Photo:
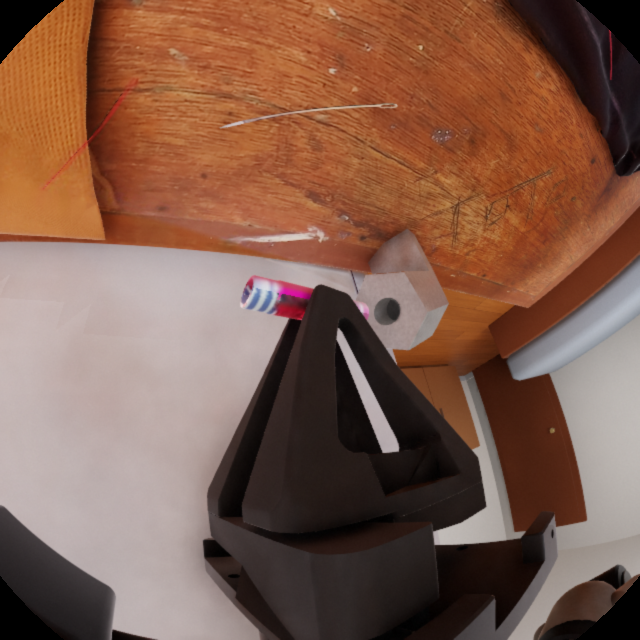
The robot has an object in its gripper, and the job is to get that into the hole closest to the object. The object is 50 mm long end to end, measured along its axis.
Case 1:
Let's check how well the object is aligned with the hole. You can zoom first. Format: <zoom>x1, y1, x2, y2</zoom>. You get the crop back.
<zoom>240, 200, 460, 420</zoom>
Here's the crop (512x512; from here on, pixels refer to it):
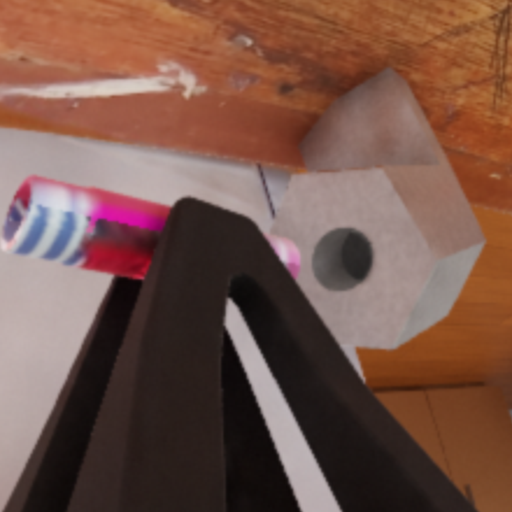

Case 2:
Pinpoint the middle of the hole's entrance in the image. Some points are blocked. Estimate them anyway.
(341, 259)

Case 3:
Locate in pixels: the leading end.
(278, 269)

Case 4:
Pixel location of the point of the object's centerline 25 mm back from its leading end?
(162, 244)

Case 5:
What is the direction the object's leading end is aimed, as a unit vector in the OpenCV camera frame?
[0.82, 0.16, 0.55]

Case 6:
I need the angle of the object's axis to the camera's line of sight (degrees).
49

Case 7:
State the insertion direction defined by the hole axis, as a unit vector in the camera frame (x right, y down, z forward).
[0.66, -0.16, 0.74]

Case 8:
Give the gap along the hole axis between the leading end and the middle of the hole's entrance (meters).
0.0298

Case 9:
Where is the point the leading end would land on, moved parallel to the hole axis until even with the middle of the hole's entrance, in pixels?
(352, 250)

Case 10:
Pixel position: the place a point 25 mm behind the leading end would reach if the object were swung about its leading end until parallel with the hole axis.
(187, 293)

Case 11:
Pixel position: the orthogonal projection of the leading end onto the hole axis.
(266, 280)

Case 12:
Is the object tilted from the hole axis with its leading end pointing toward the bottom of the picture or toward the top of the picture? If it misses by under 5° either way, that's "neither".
Down

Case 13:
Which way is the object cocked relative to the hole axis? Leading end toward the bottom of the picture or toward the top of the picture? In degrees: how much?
20° down

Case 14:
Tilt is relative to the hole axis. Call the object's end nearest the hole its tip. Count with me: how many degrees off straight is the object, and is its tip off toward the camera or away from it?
11 degrees, toward the camera.

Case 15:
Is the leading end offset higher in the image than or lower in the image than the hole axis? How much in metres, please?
0.0014 m higher

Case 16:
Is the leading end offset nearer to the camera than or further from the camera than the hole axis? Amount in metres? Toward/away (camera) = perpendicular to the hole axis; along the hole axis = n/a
0.0033 m nearer
